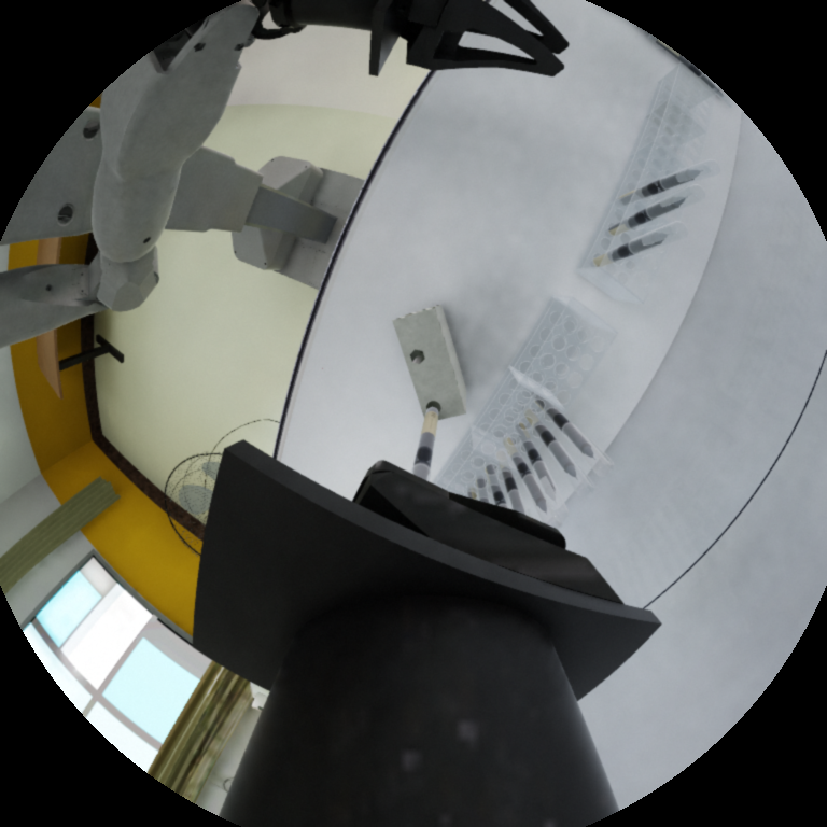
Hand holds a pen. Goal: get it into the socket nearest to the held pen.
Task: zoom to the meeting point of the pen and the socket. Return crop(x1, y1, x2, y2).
crop(360, 340, 470, 450)
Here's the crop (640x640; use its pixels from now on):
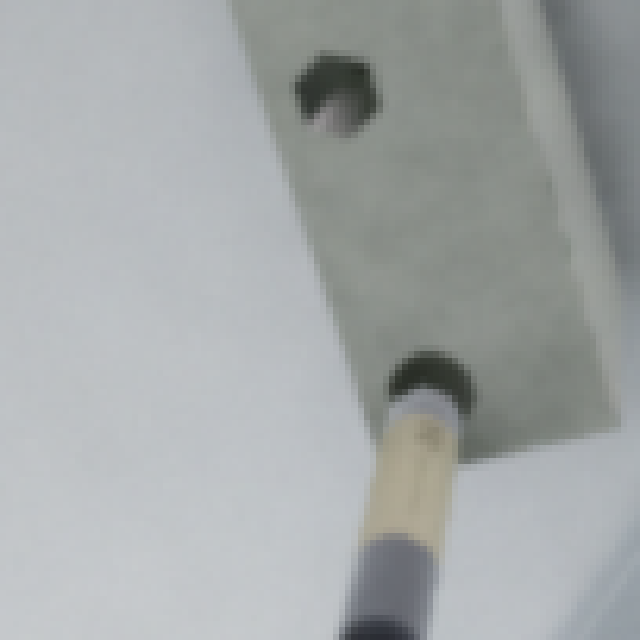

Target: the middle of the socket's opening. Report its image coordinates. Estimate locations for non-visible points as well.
(431, 393)

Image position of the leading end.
(426, 414)

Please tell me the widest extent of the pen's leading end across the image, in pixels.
67 px

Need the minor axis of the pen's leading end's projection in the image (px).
60 px

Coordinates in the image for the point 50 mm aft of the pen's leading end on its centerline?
(390, 601)

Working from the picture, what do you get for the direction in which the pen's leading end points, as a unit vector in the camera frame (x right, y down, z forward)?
[0.13, -0.42, 0.90]

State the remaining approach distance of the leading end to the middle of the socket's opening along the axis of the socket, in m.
0.0021 m

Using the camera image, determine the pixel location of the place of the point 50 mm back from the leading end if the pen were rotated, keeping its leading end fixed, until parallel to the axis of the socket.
(376, 584)

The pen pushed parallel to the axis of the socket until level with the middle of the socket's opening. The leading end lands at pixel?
(427, 408)

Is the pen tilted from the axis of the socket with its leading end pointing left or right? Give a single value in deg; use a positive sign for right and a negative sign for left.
-2.3

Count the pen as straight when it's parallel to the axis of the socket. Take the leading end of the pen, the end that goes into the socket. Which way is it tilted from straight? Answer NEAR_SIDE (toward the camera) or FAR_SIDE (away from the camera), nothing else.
NEAR_SIDE

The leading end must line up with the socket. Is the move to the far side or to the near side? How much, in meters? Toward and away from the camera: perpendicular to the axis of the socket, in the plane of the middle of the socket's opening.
near side, 0.0023 m

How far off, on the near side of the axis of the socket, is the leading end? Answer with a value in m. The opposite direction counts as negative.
-0.0023

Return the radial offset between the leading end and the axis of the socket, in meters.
0.0023 m
